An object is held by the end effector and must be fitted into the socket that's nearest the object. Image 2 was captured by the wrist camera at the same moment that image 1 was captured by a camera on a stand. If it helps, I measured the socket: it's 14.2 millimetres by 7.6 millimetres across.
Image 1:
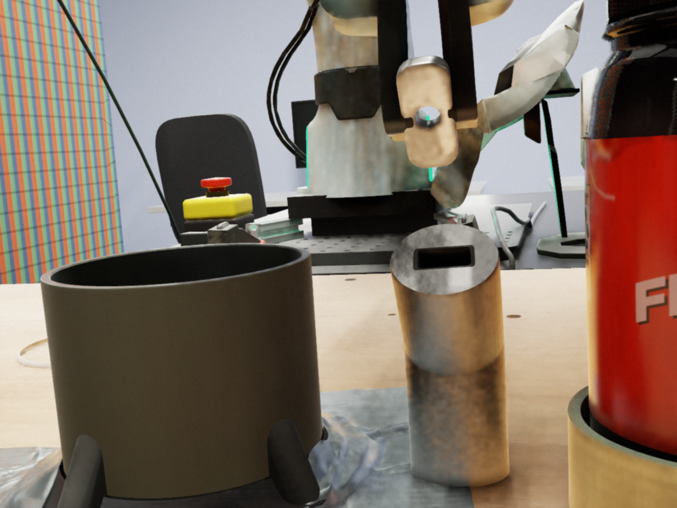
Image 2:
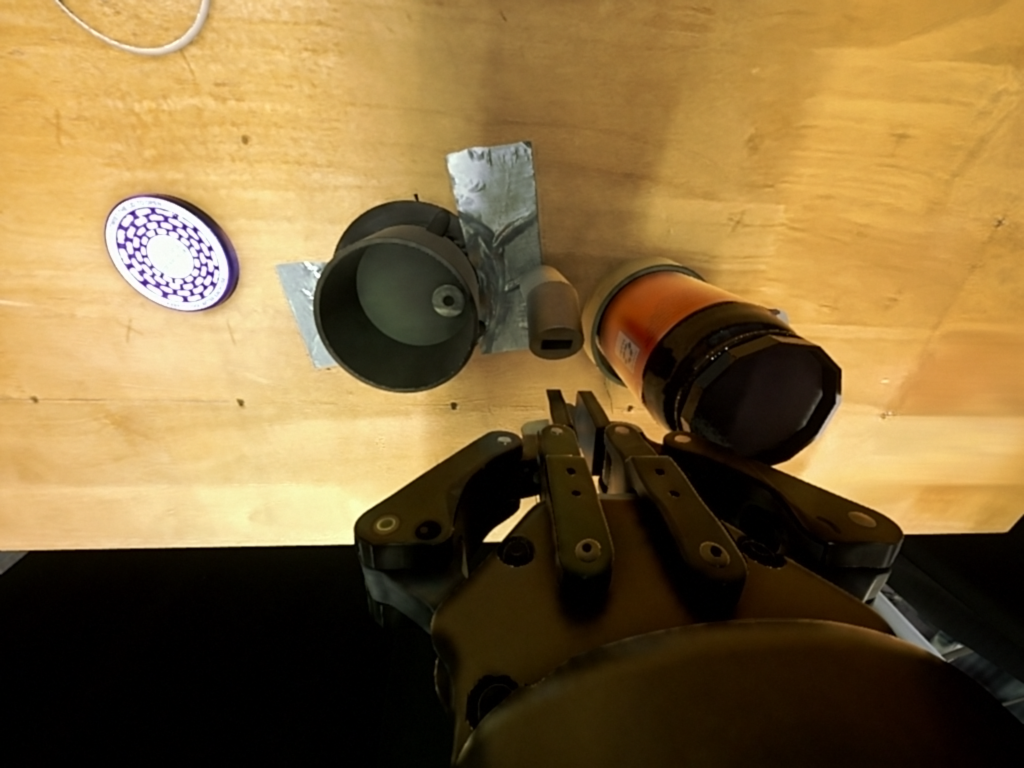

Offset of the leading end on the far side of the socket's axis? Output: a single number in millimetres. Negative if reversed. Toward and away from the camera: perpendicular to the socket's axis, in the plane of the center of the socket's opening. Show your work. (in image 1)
Image 1: leading end at (434, 163), socket at (443, 257)
Image 2: leading end at (563, 405), socket at (556, 344)
Let g be the gap along the axis, d the offset away from image 1's camera, and s the offset to the right in image 1
s ≈ 0.6 mm
In image 1 it looks 22.3 mm out along the axis: 0.76 g + 0.66 d = 22.3
In image 2 it looks 29.6 mm out along the axis: 0.81 g - 0.58 d + 0.08 s = 29.6
Solving: g = 33.3 mm, d = -4.5 mm
=> -4.5
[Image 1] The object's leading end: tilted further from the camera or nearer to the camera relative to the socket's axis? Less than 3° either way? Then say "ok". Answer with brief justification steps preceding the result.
If it were straight, the object would be seen about 56° from end-on
It's seen about 62° from end-on
Its tail end leans 62 - 56 = 6° further from the camera, so its leading end points nearer to the camera
=> Nearer
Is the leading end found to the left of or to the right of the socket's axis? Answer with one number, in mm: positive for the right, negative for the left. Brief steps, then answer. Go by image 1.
Leading end at (434, 163), socket at (443, 257)
Gap along the axis ≈ 33.4 mm
Pushed straight in, it lands at (447, 268)
Its miss has a component of 2.2 px to the right
Scale that way ≈ 3.8 px/mm
Offset = 2.2 / 3.8 = 0.6 mm
=> 0.6
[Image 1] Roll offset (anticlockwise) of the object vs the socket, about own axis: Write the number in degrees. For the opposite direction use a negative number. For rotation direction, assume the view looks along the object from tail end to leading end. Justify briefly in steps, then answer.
Across its leading end, its midline runs from (414, 165) to (456, 160)
Matched to the socket, that would run from (413, 165) to (456, 160)
So it's rolled about 1° clockwise
=> -1
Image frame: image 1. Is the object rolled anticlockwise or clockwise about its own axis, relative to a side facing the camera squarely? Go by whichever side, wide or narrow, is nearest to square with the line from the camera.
Clockwise
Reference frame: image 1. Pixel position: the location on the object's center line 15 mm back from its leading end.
(426, 104)
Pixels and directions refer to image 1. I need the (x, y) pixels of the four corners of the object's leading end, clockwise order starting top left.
(414, 160), (456, 155), (456, 166), (413, 170)
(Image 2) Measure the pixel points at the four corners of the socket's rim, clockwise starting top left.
(543, 340), (571, 340), (568, 348), (542, 348)
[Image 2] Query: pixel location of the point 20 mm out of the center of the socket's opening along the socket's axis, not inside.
(560, 377)
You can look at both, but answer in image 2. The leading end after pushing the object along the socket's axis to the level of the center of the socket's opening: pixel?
(557, 349)
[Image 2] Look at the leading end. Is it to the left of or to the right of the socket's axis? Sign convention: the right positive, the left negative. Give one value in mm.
0.0
